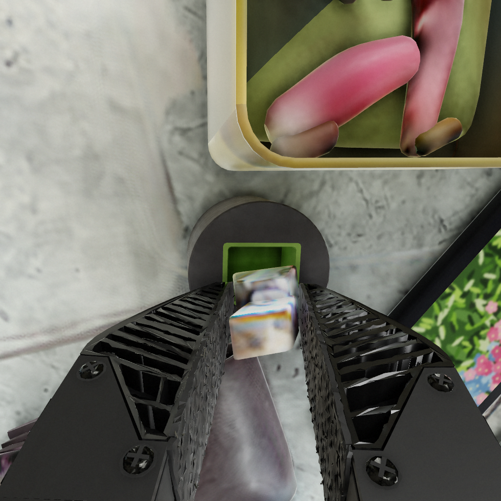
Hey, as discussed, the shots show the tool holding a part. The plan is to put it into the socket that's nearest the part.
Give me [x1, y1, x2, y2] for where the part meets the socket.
[190, 220, 350, 380]
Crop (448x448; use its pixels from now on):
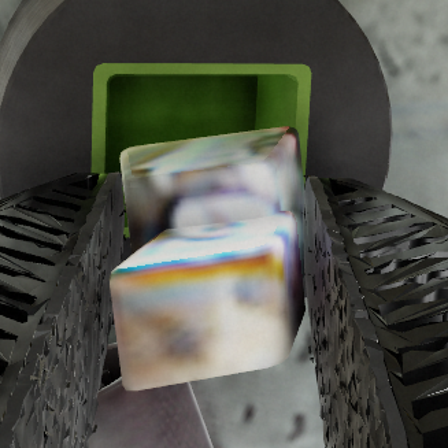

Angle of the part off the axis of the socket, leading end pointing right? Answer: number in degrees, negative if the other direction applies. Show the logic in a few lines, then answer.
Leading end at (215, 204)
30 mm back along its center line: (256, 274)
If it were straight, that would be at (281, 296)
The difference has a component of 25.5 px left
At about 9.88 px/mm, that's 25.5 / 9.88 = 2.6 mm
Its back end leans asin(2.6 / 30) = 5° that way, so its leading end points right
Answer: 5

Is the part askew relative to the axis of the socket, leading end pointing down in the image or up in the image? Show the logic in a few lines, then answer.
Leading end at (215, 204)
30 mm back along its center line: (256, 274)
If it were straight, that would be at (281, 296)
The difference has a component of 23.3 px up in the image
At about 9.6 px/mm, that's 23.3 / 9.6 = 2.4 mm
Its back end leans asin(2.4 / 30) = 5° that way, so its leading end points down in the image
Answer: Down

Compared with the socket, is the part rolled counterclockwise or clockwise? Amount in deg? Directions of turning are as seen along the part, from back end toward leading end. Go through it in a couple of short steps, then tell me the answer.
Across its leading end, its midline runs from (128, 216) to (301, 192)
Matched to the socket, that would run from (127, 204) to (302, 204)
So it's rolled about 8° counterclockwise
Answer: Counterclockwise, 8 degrees

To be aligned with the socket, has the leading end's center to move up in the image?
Yes

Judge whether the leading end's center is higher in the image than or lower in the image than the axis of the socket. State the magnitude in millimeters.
Lower, 5.8 mm

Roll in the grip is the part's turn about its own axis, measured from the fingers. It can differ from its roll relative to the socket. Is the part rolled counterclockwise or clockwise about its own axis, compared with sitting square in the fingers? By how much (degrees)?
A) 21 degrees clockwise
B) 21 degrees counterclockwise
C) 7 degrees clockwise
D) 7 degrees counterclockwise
D
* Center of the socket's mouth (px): (201, 151)
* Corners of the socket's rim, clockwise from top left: (106, 74), (298, 74), (289, 223), (103, 227)
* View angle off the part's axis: 15 degrees
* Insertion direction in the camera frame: [-0.18, -0.19, 0.97]
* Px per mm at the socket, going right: 7.6
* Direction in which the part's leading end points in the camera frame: [-0.09, -0.11, 0.99]
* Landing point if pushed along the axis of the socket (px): (207, 193)
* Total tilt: 7 degrees
